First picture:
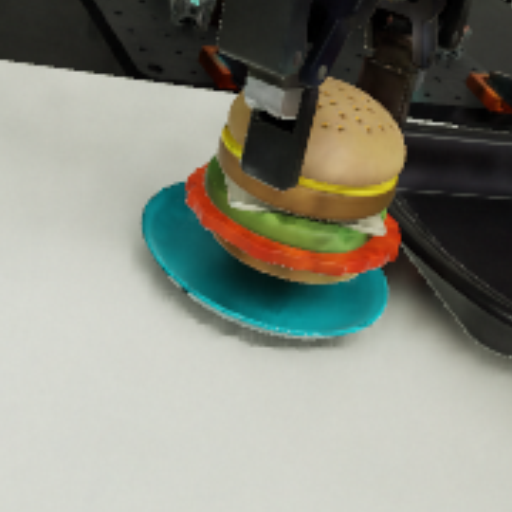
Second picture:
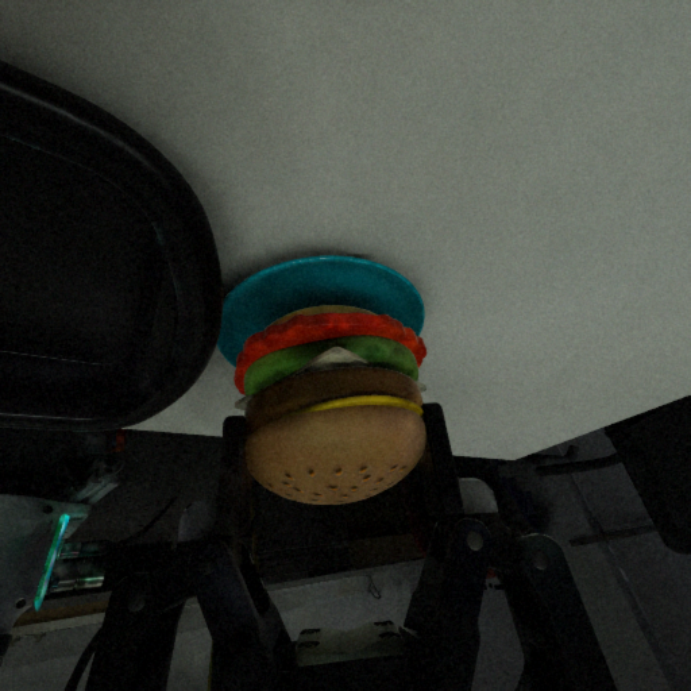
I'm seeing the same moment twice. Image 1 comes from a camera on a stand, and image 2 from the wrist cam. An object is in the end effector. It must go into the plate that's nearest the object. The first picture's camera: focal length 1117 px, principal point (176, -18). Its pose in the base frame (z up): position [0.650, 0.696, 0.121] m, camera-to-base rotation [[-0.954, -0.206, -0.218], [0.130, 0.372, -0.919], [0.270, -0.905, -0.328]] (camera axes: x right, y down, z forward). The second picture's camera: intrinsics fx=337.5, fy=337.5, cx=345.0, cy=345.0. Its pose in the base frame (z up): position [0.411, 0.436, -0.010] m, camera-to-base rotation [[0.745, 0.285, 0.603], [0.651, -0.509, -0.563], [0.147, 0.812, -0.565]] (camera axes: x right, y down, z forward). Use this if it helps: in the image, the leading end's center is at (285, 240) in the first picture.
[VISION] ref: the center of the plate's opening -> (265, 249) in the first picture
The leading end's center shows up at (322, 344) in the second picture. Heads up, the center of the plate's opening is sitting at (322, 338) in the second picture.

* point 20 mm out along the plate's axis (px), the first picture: (281, 206)
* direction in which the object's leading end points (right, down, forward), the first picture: [-0.22, 0.94, 0.27]
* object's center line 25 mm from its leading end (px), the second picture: (327, 395)
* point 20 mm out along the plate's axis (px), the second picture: (327, 373)
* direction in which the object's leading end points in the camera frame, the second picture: [-0.13, -0.86, 0.50]
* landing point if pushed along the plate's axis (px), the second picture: (320, 330)
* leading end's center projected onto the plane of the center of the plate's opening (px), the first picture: (279, 258)
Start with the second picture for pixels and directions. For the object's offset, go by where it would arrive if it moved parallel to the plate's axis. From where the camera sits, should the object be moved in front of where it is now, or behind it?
behind
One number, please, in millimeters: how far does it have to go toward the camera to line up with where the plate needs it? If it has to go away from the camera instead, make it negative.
-6.3 mm
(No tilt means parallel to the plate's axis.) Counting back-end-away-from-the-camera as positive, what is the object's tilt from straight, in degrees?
5 degrees
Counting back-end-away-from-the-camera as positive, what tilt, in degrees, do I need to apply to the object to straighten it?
-5 degrees
